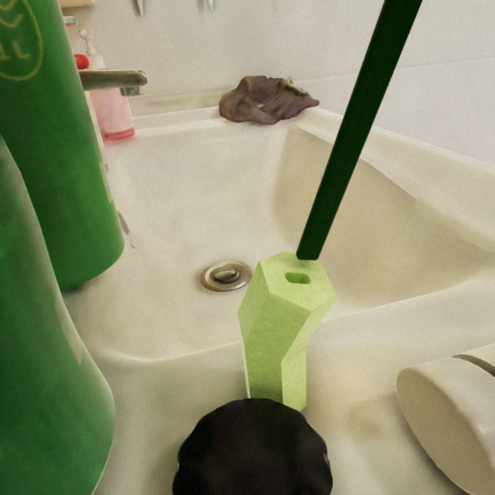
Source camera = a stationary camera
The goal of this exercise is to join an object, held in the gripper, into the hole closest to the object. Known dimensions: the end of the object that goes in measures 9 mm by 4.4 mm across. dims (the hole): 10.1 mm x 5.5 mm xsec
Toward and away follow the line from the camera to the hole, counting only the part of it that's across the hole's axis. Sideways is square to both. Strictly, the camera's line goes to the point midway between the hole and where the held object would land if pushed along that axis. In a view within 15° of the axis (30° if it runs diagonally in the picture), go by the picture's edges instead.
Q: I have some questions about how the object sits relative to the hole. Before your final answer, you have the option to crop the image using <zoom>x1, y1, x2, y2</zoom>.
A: <zoom>220, 170, 370, 320</zoom>
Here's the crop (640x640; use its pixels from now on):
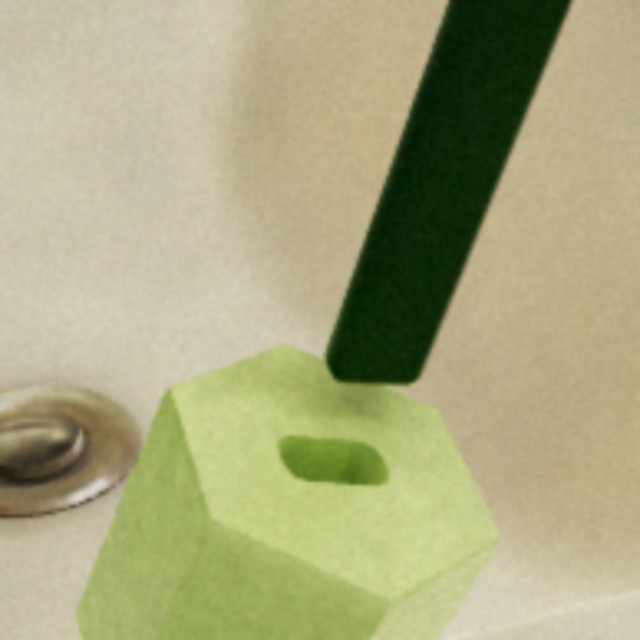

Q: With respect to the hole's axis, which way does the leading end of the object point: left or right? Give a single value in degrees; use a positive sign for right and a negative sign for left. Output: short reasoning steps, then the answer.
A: Leading end at (368, 376)
30 mm back along its center line: (480, 79)
If it were straight, that would be at (513, 93)
The difference has a component of 36.4 px left
At about 12.95 px/mm, that's 36.4 / 12.95 = 2.8 mm
Its tail end leans asin(2.8 / 30) = 5° that way, so its leading end points right
=> 5

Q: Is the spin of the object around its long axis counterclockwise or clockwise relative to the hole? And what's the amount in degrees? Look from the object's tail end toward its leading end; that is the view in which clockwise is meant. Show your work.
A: Across its leading end, its midline runs from (321, 373) to (414, 378)
Matched to the hole, that would run from (322, 374) to (414, 377)
So it's rolled about 2° clockwise
=> clockwise, 2°

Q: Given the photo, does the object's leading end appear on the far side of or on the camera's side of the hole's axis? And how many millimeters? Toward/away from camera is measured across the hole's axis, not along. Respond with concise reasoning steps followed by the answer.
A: Leading end at (368, 376), hole at (333, 460)
Gap along the axis ≈ 3.2 mm
Pushed straight in, it lands at (355, 402)
Its miss has a component of 61.9 px away from the camera
Scale that way ≈ 6.77 px/mm
Offset = 61.9 / 6.77 = 9.1 mm
=> far side, 9.1 mm
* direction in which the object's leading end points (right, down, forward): [-0.20, 0.79, 0.58]
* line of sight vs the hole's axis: 52°
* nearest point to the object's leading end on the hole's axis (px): (347, 434)
